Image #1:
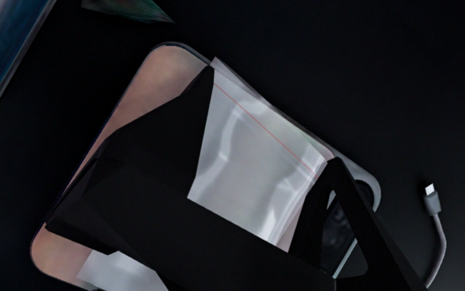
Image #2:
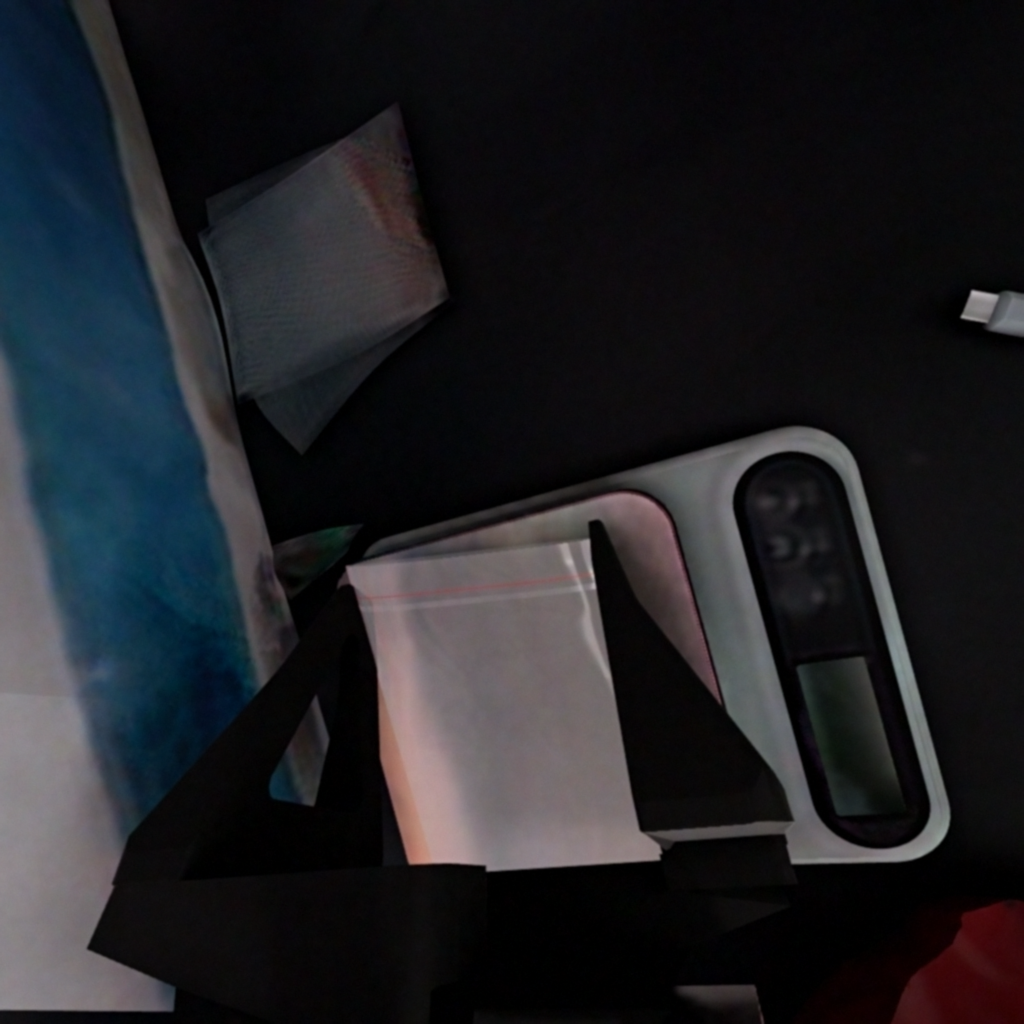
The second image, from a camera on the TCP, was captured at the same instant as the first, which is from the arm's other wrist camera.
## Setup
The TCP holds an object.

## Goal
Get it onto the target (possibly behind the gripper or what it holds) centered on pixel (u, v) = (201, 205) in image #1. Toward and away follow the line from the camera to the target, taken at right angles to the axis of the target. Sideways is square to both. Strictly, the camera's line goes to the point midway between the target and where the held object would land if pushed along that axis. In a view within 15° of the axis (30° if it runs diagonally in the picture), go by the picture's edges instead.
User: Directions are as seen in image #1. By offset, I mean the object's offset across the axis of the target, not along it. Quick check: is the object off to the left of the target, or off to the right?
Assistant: It's off to the right.
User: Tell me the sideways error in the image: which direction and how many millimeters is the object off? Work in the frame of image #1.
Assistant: Right, 5 mm
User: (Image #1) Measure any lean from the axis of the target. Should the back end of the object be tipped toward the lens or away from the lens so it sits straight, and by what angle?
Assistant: Toward the lens, 5°
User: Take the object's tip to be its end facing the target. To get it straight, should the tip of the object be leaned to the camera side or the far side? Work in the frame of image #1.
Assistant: Lean it 5° to the far side.
